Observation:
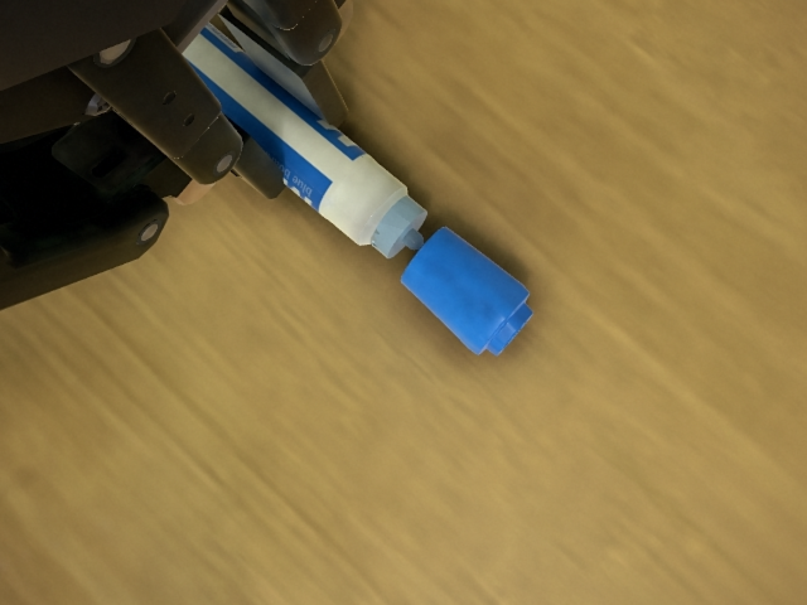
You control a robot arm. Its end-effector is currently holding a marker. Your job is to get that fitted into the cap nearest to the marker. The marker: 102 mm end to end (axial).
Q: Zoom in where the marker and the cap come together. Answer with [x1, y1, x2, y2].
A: [310, 110, 530, 330]
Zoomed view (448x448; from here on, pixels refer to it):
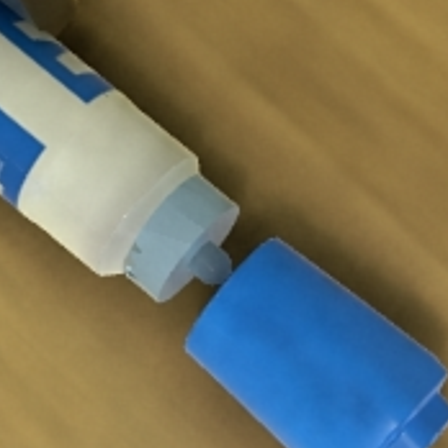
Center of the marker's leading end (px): (227, 278)
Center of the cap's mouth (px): (230, 293)
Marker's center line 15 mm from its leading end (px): (124, 192)
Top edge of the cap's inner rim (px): (272, 243)
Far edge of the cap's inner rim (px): (237, 299)
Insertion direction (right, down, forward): [0.76, 0.64, -0.13]
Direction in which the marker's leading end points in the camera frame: [0.75, 0.64, -0.14]
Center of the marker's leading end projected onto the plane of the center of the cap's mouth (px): (237, 286)
